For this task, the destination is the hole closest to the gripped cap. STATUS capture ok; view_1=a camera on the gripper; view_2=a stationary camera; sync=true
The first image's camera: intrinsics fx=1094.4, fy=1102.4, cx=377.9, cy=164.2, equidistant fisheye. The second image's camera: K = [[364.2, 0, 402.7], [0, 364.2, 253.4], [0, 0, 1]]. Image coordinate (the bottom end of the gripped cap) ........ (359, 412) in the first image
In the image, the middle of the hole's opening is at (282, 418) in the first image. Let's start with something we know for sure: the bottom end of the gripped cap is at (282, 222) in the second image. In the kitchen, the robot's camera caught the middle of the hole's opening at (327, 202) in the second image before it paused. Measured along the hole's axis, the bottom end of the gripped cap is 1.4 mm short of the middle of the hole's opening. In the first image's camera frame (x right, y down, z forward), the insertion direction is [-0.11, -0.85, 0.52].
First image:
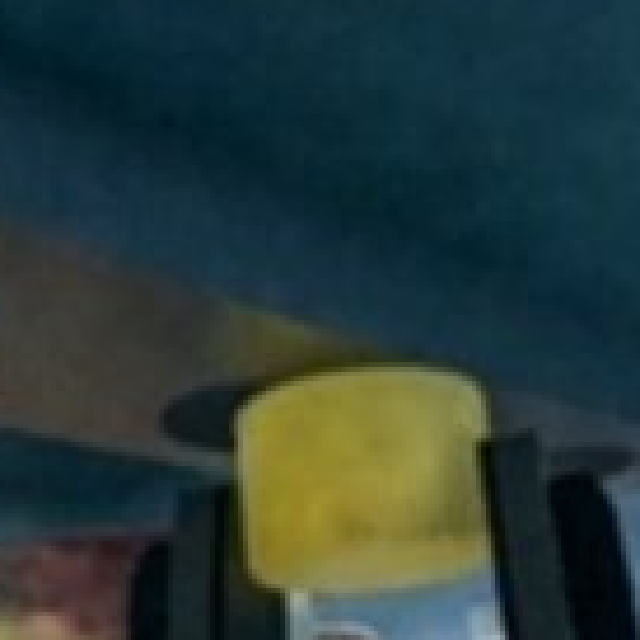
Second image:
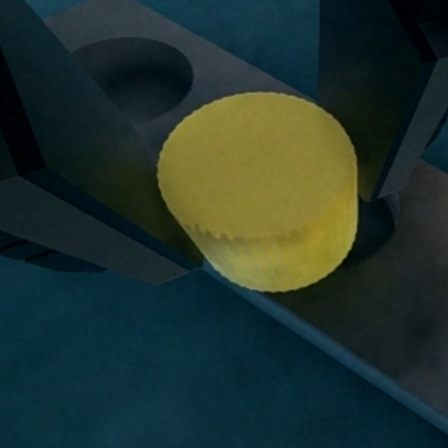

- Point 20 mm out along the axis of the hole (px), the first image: (294, 575)
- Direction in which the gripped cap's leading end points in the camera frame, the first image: [-0.11, -0.85, 0.52]
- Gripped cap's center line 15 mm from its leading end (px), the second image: (266, 174)
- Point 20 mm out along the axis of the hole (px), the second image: (319, 133)
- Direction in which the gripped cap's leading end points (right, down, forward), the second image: [-0.12, 0.44, 0.89]
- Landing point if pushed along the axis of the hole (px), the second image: (283, 225)
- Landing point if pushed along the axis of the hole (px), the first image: (358, 401)
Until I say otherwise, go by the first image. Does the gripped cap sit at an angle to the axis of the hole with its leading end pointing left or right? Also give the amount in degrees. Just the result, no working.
0°
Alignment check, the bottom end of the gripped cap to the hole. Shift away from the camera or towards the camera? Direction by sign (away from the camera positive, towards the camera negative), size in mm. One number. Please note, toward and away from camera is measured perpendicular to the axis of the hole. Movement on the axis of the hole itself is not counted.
+4.1
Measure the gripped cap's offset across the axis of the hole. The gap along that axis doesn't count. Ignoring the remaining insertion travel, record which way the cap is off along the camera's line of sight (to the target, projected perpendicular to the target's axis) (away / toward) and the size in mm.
Toward, 4.1 mm
